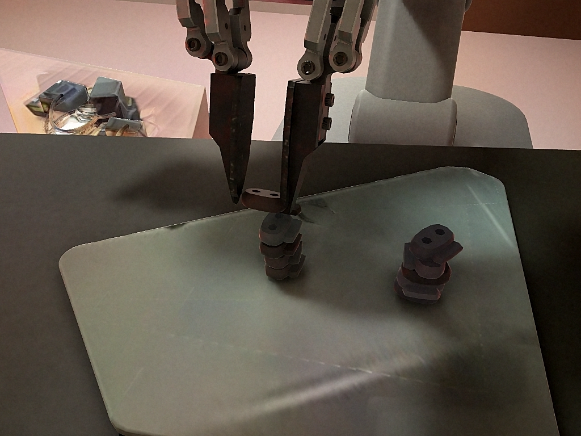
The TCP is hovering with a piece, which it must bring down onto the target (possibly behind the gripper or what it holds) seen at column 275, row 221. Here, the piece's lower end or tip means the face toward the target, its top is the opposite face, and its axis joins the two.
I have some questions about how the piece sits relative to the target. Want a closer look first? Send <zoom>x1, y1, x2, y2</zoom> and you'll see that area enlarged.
<zoom>220, 180, 320, 280</zoom>
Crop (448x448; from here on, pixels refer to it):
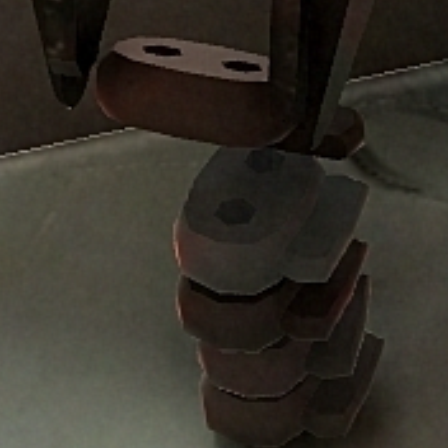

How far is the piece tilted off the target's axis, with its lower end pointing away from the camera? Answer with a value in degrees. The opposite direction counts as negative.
-22

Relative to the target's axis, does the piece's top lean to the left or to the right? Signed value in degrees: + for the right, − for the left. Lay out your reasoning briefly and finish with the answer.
Lower end at [195, 123]
10 mm back along its center line: [204, 33]
If it were straight, that would be at [190, 48]
The difference has a component of 14.4 px to the right
At about 9.6 px/mm, that's 14.4 / 9.6 = 1.5 mm
Its top leans asin(1.5 / 10) = 9° that way, so its lower end points to the left
Answer: +9

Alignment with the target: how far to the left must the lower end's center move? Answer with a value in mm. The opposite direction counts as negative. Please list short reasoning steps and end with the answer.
Lower end at [195, 123], target at [250, 185]
Gap along the axis ≈ 6.0 mm
Pushed straight on, it lands at [198, 166]
Its miss has a component of 51.2 px to the left
Scale that way ≈ 9.3 px/mm
Offset = 51.2 / 9.3 = 5.5 mm
Answer: -5.5

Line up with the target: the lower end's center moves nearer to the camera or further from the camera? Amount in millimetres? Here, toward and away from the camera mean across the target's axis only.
3.6 mm nearer

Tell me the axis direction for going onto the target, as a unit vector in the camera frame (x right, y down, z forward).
[0.01, 0.77, 0.64]

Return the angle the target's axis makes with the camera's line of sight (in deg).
50

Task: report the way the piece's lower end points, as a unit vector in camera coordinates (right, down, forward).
[-0.11, 0.95, 0.31]
